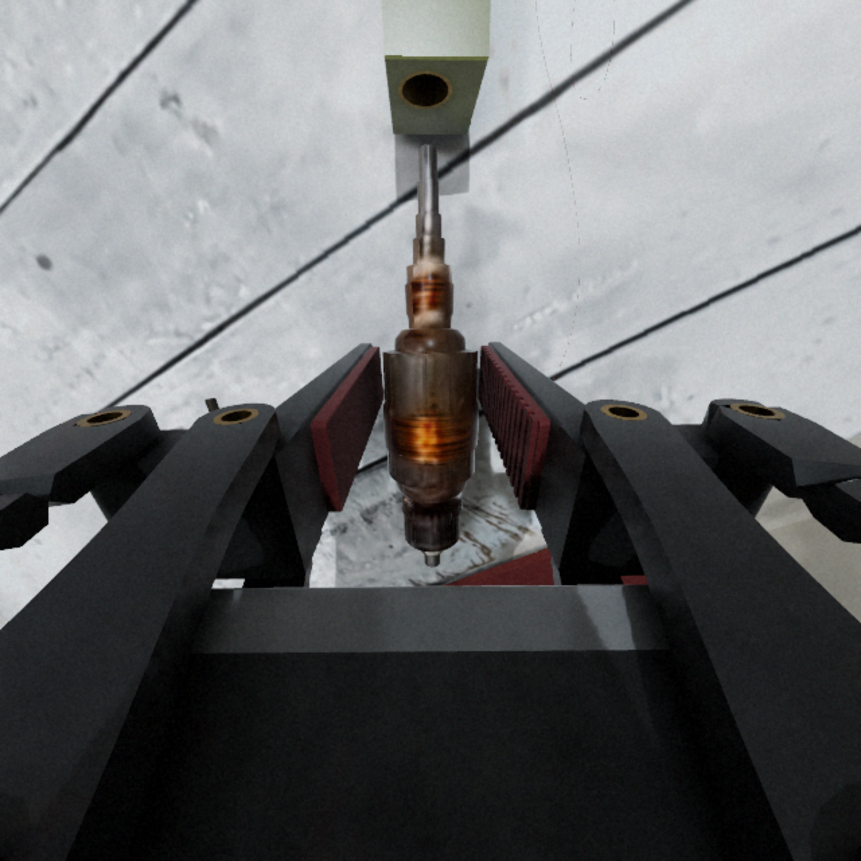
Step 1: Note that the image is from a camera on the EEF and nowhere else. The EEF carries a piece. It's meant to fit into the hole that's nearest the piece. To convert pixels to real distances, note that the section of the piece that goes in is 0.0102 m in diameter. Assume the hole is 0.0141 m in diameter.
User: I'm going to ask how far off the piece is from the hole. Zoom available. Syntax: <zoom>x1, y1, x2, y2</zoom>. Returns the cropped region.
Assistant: <zoom>280, 0, 640, 360</zoom>
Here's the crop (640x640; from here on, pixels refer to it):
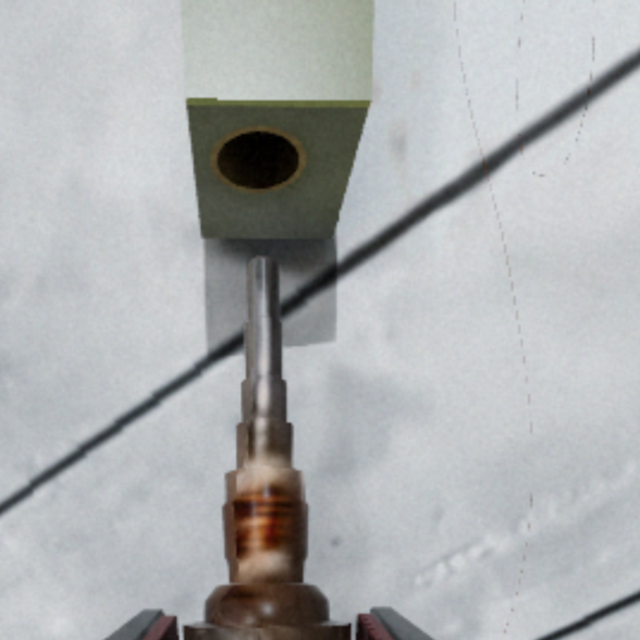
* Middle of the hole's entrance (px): (258, 162)
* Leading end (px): (262, 262)
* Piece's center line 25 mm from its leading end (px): (264, 429)
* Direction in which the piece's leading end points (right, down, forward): [-0.01, -0.96, -0.30]
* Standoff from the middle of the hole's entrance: 17 mm
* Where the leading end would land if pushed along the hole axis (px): (260, 133)

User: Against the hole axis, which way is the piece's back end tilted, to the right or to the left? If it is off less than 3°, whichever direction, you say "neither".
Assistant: neither

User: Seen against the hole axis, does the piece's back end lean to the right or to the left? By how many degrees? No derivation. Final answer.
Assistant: 0°

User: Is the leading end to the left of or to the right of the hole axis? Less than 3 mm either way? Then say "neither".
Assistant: neither

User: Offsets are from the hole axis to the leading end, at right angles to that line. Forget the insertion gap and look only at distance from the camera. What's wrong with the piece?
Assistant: Too close to the camera.
